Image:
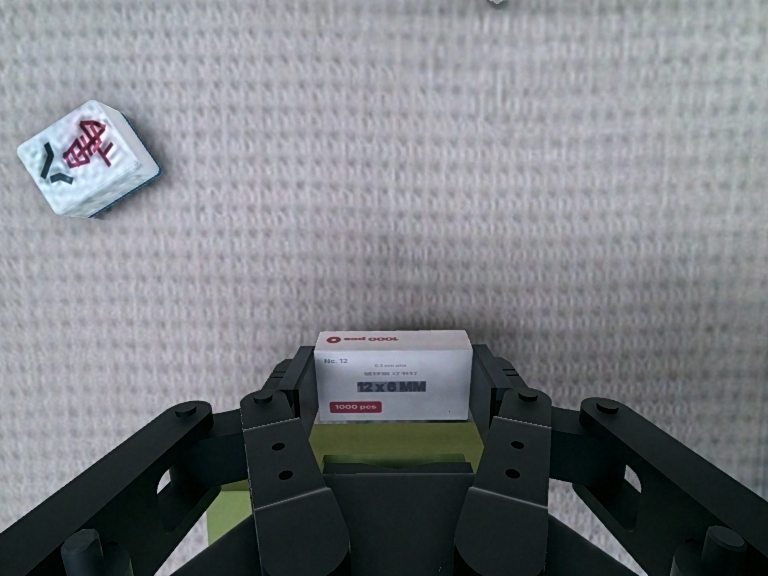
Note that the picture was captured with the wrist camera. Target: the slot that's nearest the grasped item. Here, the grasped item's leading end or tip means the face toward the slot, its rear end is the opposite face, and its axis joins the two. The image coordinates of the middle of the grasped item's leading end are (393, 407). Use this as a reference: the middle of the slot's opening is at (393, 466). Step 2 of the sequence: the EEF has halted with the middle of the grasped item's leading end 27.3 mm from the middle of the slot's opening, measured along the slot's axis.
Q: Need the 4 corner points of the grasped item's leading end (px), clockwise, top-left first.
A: (325, 396), (461, 395), (468, 420), (319, 421)
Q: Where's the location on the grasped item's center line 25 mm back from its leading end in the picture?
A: (393, 351)
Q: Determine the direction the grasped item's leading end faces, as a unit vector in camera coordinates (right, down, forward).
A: [0.01, 0.93, 0.37]
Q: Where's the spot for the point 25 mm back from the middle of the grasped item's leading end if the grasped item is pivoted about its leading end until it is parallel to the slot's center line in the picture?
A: (392, 345)
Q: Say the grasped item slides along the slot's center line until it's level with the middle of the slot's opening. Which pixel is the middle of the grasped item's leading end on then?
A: (394, 474)
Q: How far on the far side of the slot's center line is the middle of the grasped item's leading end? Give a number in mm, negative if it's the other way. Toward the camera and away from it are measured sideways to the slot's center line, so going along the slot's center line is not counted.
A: -5
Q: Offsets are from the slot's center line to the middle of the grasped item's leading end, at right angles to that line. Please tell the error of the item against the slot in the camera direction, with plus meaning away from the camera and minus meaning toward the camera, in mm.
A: -5 mm
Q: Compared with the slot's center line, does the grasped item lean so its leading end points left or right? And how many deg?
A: 0°
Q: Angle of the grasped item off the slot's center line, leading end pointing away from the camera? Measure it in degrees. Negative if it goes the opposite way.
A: +15
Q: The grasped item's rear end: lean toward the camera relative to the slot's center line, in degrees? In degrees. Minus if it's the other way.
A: +15
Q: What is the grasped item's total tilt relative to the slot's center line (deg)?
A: 15°
